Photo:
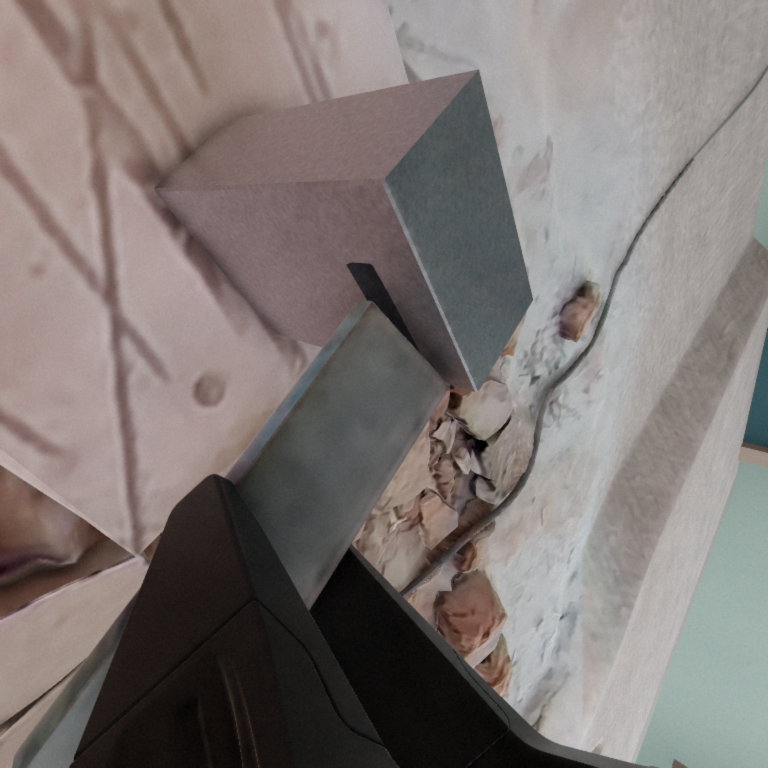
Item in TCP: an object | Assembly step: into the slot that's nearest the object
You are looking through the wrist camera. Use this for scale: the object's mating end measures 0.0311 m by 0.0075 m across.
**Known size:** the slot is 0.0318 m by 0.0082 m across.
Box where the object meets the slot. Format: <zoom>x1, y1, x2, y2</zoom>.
<zoom>200, 190, 600, 590</zoom>
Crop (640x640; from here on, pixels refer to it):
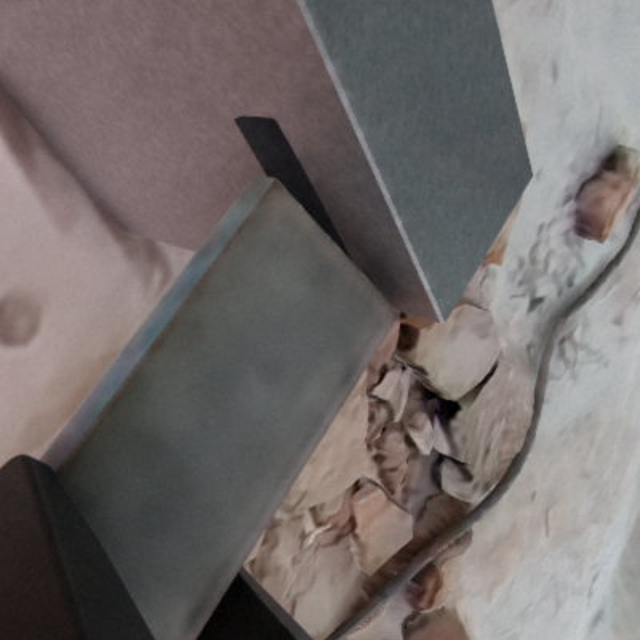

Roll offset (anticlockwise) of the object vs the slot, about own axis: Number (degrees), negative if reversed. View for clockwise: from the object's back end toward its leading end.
11

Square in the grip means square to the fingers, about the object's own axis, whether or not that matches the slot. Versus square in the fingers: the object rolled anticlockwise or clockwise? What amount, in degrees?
Anticlockwise, 10°

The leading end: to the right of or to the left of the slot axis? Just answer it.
Right

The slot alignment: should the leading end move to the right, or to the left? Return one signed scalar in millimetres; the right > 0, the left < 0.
-6.8

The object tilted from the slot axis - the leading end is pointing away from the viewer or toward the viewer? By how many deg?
Toward, 9°

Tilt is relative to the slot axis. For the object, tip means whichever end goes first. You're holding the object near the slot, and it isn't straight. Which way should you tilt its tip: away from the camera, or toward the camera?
away

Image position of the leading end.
[330, 247]

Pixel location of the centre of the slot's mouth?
[301, 203]

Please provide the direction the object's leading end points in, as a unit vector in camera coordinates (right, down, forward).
[0.55, -0.81, 0.20]

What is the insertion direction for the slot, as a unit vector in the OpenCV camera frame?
[0.54, -0.77, 0.34]

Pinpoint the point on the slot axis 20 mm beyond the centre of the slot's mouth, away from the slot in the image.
[220, 313]

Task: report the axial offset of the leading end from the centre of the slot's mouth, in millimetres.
2.8 mm

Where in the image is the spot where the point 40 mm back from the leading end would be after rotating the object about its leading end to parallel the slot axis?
[158, 492]

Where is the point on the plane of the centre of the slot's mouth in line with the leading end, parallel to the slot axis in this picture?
[341, 232]

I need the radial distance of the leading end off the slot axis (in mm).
6.8 mm
